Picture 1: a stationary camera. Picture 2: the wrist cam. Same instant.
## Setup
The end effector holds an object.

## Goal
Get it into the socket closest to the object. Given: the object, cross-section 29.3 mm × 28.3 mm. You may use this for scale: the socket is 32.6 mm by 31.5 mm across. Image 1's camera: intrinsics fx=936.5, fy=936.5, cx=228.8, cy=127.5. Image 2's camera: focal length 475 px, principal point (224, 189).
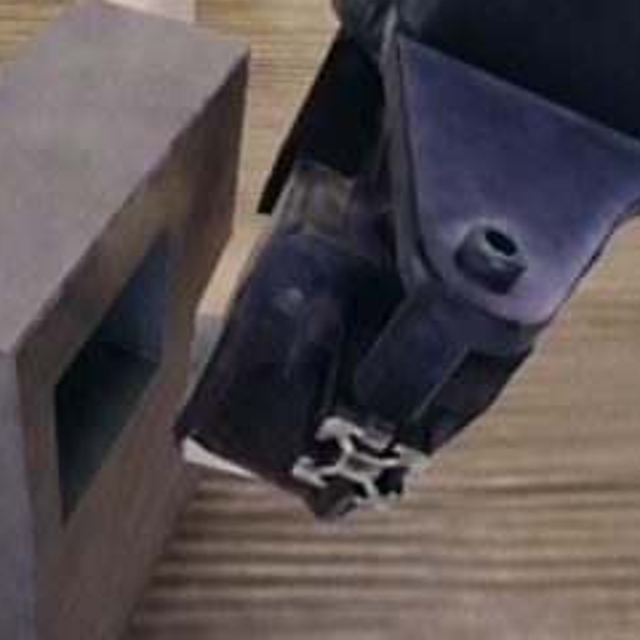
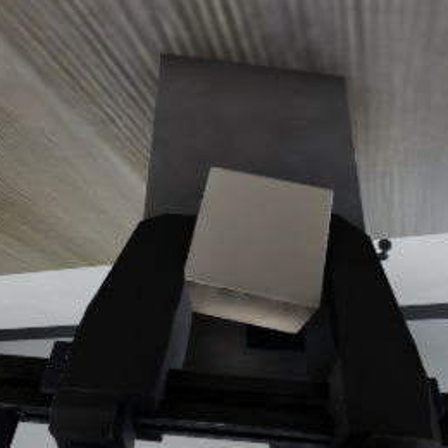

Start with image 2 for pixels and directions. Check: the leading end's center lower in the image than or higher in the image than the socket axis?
higher
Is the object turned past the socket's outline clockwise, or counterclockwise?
clockwise
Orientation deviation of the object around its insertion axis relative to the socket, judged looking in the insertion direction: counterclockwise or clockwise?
clockwise
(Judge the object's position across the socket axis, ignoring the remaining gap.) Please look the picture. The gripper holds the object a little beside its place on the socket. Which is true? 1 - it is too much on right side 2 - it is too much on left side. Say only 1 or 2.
2
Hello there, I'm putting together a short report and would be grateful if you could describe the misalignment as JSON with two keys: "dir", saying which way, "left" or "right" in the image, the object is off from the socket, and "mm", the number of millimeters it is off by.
{"dir": "left", "mm": 16}
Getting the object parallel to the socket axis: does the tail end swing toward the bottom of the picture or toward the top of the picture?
up
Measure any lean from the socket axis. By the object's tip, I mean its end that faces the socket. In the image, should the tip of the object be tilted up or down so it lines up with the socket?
down
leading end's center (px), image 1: (214, 327)
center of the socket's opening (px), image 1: (116, 372)
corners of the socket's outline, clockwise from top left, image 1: (168, 223), (162, 361), (62, 529), (53, 388)
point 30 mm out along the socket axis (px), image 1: (314, 450)
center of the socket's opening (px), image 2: (300, 295)
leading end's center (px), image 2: (251, 271)
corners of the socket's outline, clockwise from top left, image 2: (245, 241), (347, 249), (359, 353), (246, 348)
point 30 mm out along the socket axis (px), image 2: (338, 260)
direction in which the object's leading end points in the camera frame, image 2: [-0.03, 0.44, 0.90]
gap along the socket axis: 9 mm
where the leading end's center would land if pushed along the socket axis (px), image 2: (245, 281)
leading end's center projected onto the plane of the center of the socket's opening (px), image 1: (165, 309)
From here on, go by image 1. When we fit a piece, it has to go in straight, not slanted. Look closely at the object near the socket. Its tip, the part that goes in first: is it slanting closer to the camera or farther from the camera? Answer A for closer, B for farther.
A
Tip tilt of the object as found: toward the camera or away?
As found, the tip is tilted 3° toward the camera.
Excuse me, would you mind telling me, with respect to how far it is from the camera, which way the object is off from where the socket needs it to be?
Too far from the camera
